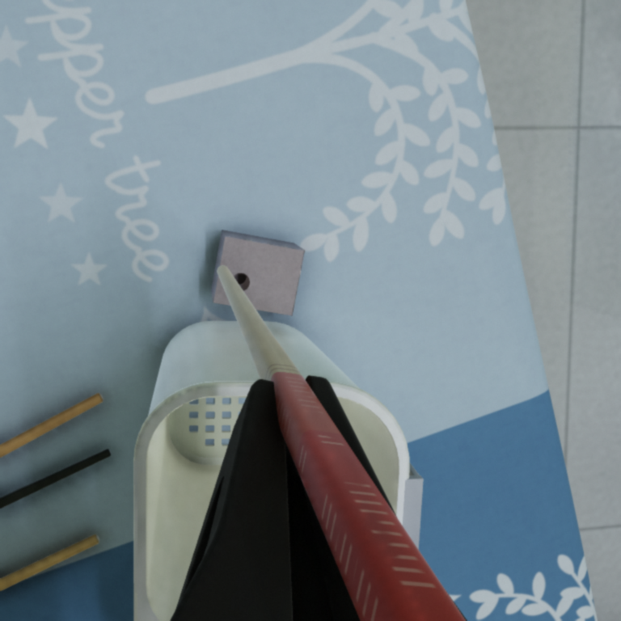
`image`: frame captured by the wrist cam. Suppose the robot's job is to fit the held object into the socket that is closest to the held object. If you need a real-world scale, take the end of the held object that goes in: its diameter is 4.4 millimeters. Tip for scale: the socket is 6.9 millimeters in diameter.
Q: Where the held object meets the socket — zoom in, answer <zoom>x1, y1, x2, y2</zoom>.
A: <zoom>170, 240, 270, 340</zoom>
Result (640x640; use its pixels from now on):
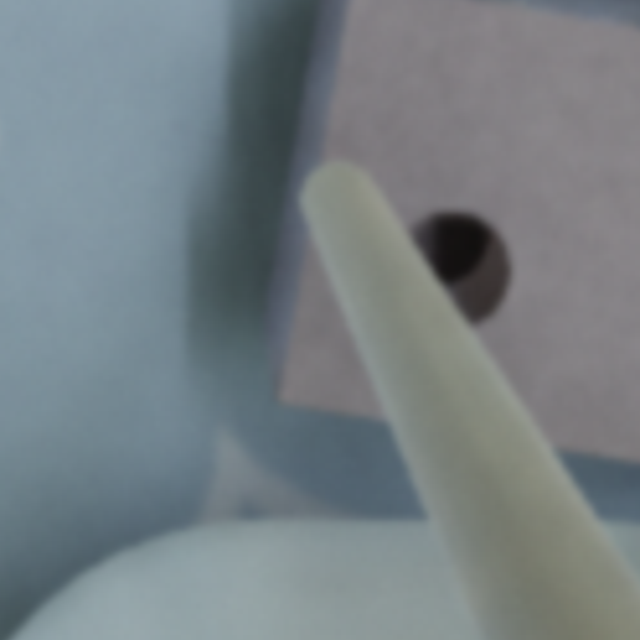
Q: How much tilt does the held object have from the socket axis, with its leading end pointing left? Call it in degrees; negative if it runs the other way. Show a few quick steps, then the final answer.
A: Leading end at (338, 198)
50 mm back along its center line: (410, 334)
If it were straight, that would be at (378, 333)
The difference has a component of 31.8 px right
At about 22.11 px/mm, that's 31.8 / 22.11 = 1.4 mm
Its rear end leans asin(1.4 / 50) = 2° that way, so its leading end points left
Answer: 2
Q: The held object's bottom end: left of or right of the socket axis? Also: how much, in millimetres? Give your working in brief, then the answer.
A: Leading end at (338, 198), socket at (451, 271)
Gap along the axis ≈ 10.0 mm
Pushed straight in, it lands at (332, 177)
Its miss has a component of 117.4 px left
Scale that way ≈ 17.37 px/mm
Offset = 117.4 / 17.37 = 6.8 mm
Answer: 6.8 mm left
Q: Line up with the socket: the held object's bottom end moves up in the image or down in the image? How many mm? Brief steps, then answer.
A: Leading end at (338, 198), socket at (451, 271)
Gap along the axis ≈ 10.0 mm
Pushed straight in, it lands at (332, 177)
Its miss has a component of 96.2 px up in the image
Scale that way ≈ 17.31 px/mm
Offset = 96.2 / 17.31 = 5.6 mm
Answer: 5.6 mm down
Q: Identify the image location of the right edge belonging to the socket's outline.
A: (511, 269)
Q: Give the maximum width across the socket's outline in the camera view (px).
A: 120
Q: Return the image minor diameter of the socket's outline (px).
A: 117
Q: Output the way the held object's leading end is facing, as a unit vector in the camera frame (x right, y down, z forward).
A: [-0.18, -0.17, 0.97]
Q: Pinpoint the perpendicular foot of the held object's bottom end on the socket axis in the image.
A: (461, 295)
